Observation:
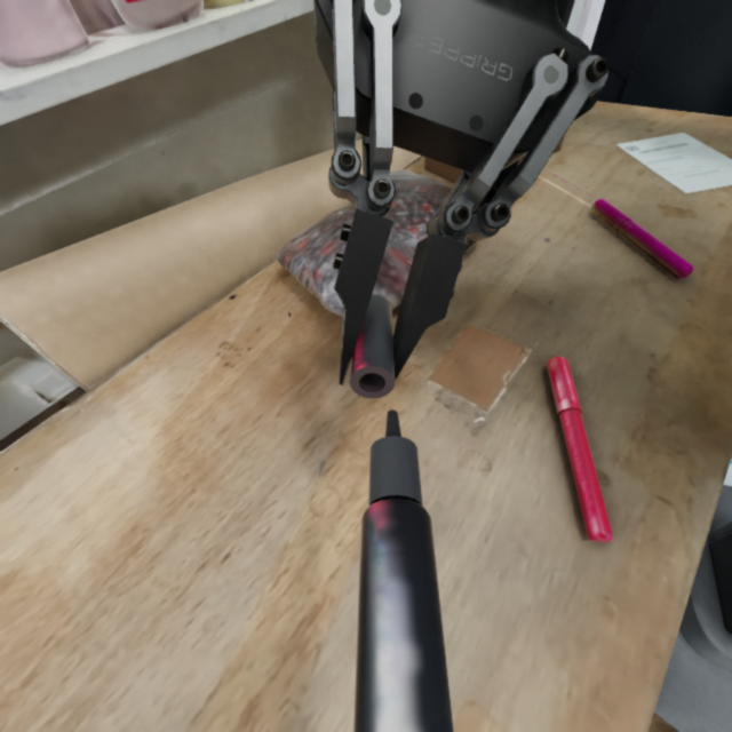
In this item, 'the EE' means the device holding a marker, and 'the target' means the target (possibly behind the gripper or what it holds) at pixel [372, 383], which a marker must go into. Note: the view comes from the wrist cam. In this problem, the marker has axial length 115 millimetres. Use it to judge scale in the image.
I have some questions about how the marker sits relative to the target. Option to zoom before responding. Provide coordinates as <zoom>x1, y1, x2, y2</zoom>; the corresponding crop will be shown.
<zoom>250, 280, 520, 550</zoom>
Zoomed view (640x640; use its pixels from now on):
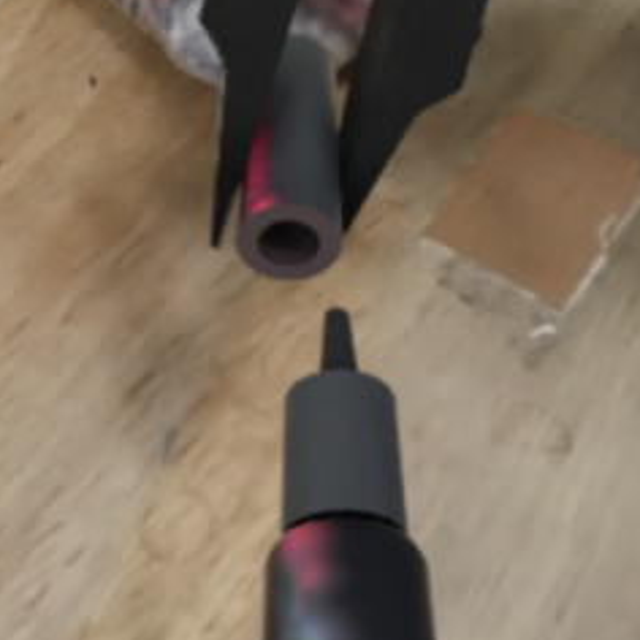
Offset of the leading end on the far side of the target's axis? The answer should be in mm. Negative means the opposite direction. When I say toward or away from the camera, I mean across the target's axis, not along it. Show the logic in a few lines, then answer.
Leading end at [336, 314], target at [288, 243]
Gap along the axis ≈ 22.5 mm
Pushed straight in, it lands at [332, 188]
Its miss has a component of 55.5 px to the near side
Scale that way ≈ 5.34 px/mm
Offset = 55.5 / 5.34 = 10.4 mm
Final answer: -10.4
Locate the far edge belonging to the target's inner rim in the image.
[289, 266]
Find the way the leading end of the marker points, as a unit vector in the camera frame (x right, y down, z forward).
[0.03, -0.66, 0.75]
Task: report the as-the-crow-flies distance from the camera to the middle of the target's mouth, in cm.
12.1 cm
